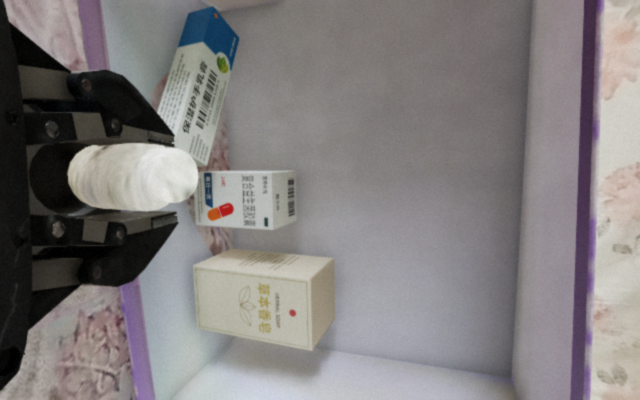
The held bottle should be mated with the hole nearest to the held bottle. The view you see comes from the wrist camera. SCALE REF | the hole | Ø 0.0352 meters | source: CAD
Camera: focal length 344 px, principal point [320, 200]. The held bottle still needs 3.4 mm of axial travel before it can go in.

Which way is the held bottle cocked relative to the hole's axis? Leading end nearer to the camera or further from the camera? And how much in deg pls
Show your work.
Leading end at [100, 176]
50 mm back along its center line: [169, 175]
If it were straight, that would be at [178, 176]
The difference has a component of 8.8 px nearer to the camera
At about 1.97 px/mm, that's 8.8 / 1.97 = 4.5 mm
Its rear end leans asin(4.5 / 50) = 5° that way, so its leading end points further from the camera
=> further, 5 degrees
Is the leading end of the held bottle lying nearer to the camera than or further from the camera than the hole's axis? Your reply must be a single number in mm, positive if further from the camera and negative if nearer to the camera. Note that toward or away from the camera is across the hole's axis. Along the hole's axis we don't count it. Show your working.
Leading end at [100, 176], hole at [75, 176]
Gap along the axis ≈ 3.4 mm
Pushed straight in, it lands at [96, 176]
Its miss has a component of 21.1 px further from the camera
Scale that way ≈ 2.22 px/mm
Offset = 21.1 / 2.22 = 9.5 mm
=> 9.5
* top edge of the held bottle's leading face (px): [99, 145]
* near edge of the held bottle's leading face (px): [65, 176]
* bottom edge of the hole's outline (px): [76, 215]
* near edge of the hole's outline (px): [28, 176]
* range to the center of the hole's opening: 19.2 cm
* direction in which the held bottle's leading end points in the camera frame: [-0.87, -0.03, 0.50]
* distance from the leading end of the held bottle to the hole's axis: 9.5 mm
